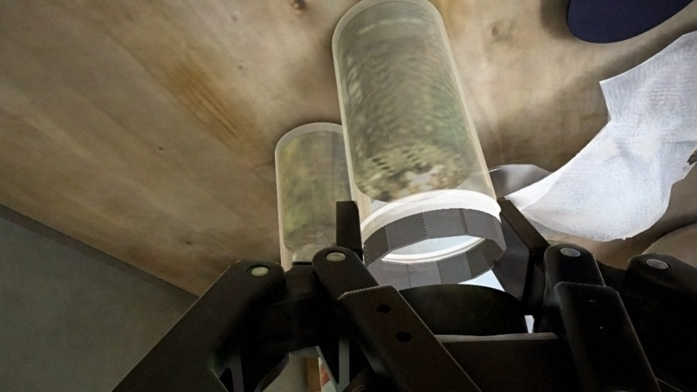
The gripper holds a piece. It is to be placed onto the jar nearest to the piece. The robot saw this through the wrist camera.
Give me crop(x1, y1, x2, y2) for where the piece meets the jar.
crop(300, 132, 560, 392)
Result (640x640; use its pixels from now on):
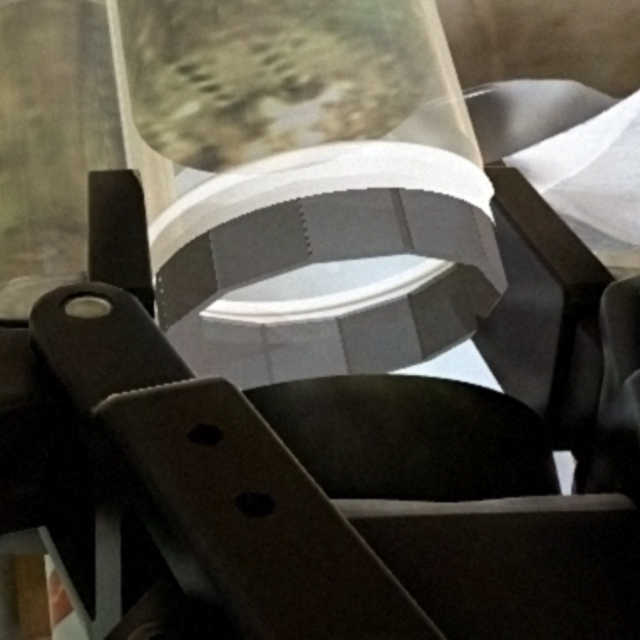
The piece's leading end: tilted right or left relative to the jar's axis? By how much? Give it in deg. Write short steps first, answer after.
Leading end at [332, 462]
10 mm back along its center line: [342, 545]
If it were straight, that would be at [350, 547]
The difference has a component of 7.0 px left
At about 8.68 px/mm, that's 7.0 / 8.68 = 0.8 mm
Its rear end leans asin(0.8 / 10) = 5° that way, so its leading end points right
Answer: 5 degrees right
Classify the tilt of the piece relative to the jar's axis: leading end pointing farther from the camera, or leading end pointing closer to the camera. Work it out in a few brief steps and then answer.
If it were straight, the piece would be seen about 75° from end-on
It's seen about 69° from end-on
Its rear end leans 75 - 69 = 6° closer to the camera, so its leading end points farther from the camera
Answer: farther
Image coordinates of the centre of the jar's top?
[334, 330]
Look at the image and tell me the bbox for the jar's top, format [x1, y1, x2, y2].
[165, 251, 507, 393]
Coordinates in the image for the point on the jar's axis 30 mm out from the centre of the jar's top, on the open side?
[390, 572]
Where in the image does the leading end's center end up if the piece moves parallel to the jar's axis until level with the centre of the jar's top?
[304, 335]
